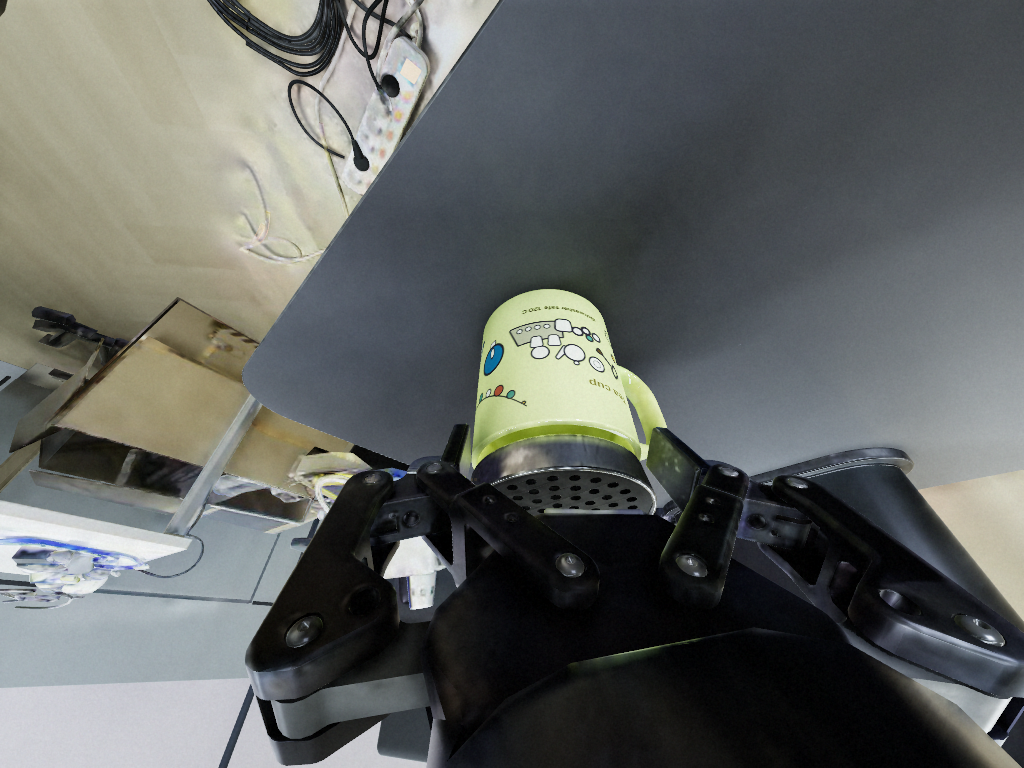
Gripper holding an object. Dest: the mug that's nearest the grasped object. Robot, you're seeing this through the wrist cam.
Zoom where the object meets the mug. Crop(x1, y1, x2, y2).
crop(370, 330, 660, 620)
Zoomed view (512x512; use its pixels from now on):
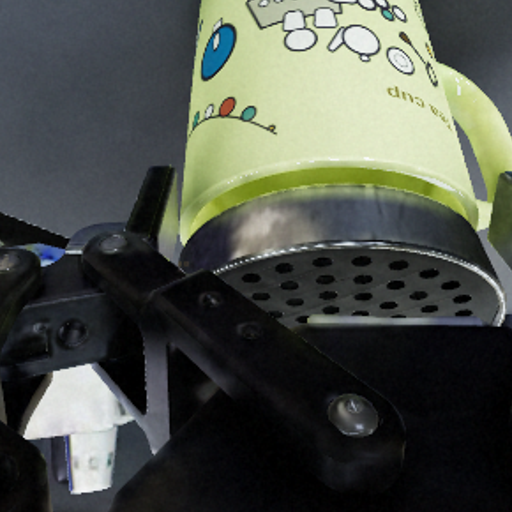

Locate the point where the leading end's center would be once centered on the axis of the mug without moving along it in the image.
(329, 261)

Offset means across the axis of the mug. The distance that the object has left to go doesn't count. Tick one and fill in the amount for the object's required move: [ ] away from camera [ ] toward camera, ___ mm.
Toward camera, 3.9 mm

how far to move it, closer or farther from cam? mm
closer, 3.9 mm

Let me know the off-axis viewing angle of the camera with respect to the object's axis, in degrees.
63

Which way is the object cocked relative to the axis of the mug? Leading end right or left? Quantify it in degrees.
1° left

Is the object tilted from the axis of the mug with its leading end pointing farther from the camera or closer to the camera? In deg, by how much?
5° farther

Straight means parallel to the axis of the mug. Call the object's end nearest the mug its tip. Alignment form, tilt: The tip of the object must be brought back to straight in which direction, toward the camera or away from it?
The tip must be brought back 5° toward the camera.

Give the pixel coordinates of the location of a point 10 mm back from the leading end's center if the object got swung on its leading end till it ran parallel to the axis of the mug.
(330, 301)

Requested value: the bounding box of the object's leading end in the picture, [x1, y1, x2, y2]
[180, 179, 479, 327]

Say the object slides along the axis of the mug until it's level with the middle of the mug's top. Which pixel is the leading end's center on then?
(325, 246)

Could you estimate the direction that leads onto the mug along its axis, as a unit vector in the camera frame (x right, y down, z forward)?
[0.00, -0.77, 0.64]

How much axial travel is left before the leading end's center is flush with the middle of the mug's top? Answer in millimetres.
6.3 mm

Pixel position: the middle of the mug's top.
(327, 240)

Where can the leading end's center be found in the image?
(327, 267)

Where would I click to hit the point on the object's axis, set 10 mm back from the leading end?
(330, 300)

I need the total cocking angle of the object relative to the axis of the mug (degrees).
5
